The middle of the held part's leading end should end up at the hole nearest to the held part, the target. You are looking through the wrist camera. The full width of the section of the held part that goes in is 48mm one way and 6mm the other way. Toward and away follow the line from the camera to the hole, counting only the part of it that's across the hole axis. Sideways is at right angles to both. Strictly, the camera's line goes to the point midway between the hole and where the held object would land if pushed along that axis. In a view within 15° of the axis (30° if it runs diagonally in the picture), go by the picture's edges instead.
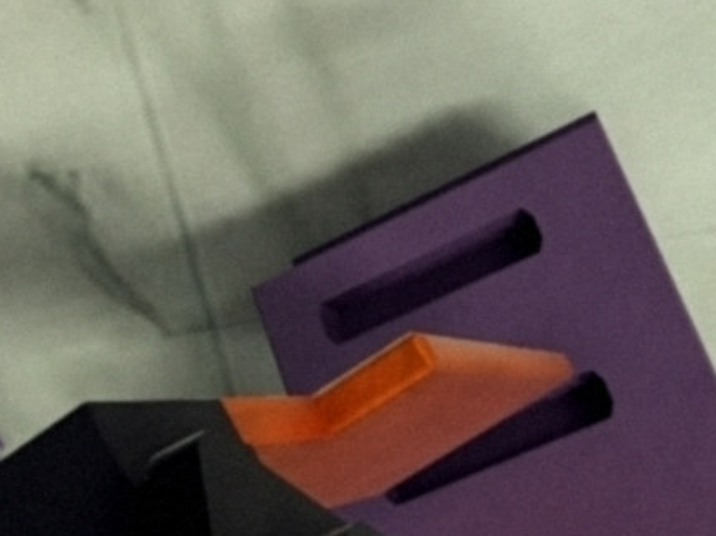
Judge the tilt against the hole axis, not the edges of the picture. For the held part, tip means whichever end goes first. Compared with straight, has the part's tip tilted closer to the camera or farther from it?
Farther from the camera.
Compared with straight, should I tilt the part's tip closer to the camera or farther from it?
Closer to the camera.
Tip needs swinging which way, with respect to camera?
Toward the camera.
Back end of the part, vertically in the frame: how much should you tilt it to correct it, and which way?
8.0°, up
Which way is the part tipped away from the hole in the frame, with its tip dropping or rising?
rising
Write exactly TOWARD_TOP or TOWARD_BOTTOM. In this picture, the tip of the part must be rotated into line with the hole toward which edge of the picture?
TOWARD_BOTTOM
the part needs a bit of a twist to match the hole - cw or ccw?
cw
